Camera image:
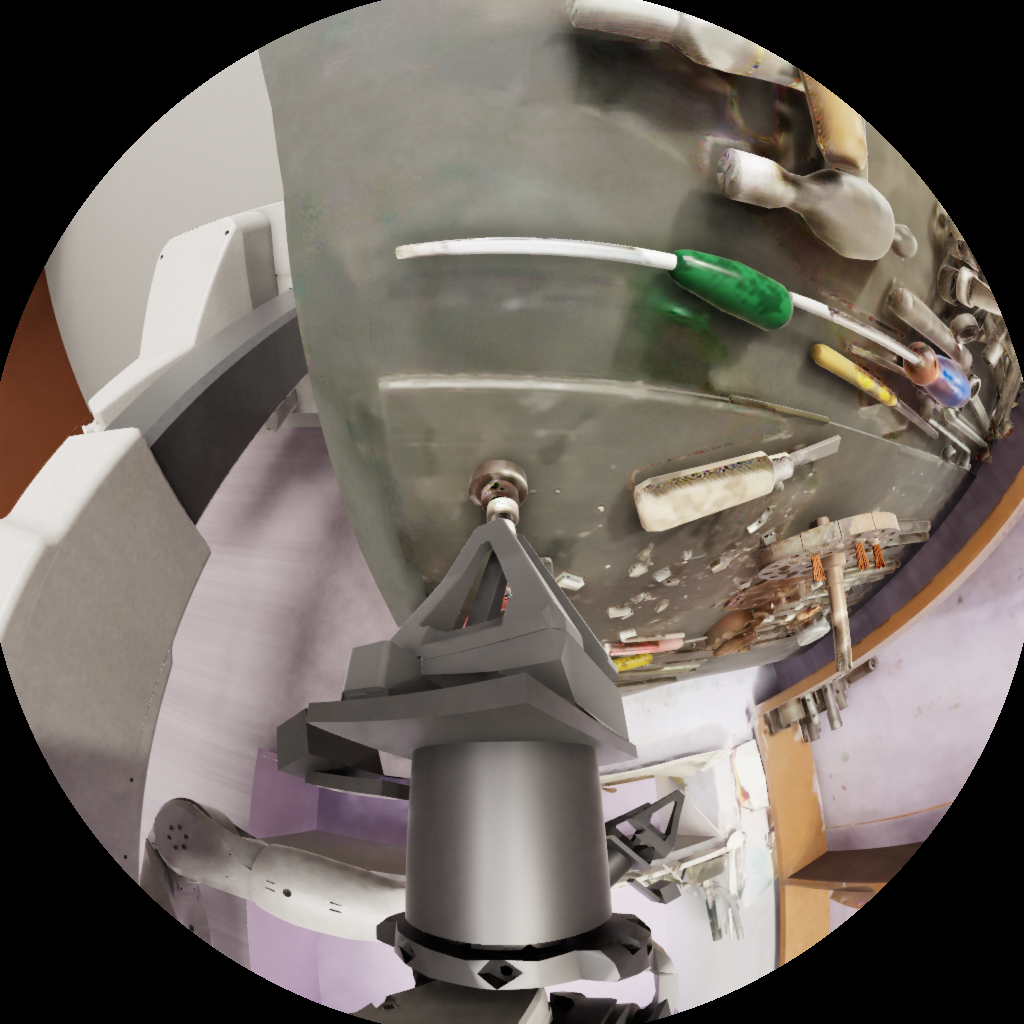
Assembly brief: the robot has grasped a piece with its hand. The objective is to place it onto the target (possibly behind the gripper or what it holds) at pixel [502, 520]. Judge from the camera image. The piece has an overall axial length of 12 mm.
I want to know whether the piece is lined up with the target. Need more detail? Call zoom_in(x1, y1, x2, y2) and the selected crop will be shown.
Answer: zoom_in(450, 470, 550, 570)
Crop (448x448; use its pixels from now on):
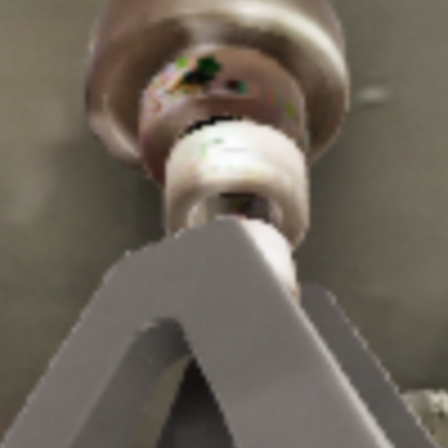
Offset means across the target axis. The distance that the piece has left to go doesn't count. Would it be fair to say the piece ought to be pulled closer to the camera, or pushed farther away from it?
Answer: pushed
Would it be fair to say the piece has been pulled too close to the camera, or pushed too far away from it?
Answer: pulled
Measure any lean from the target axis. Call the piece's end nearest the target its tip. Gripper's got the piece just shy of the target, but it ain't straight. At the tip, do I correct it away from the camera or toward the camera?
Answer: Toward
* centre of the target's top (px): (235, 227)
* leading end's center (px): (236, 254)
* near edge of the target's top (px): (235, 176)
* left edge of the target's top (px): (162, 228)
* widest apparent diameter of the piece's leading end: 108 px
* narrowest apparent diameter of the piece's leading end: 79 px
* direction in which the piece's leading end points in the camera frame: [-0.08, -0.64, 0.76]
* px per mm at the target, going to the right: 9.1
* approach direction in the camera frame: [-0.03, -0.73, 0.68]
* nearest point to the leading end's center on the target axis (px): (236, 272)
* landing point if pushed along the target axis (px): (235, 209)
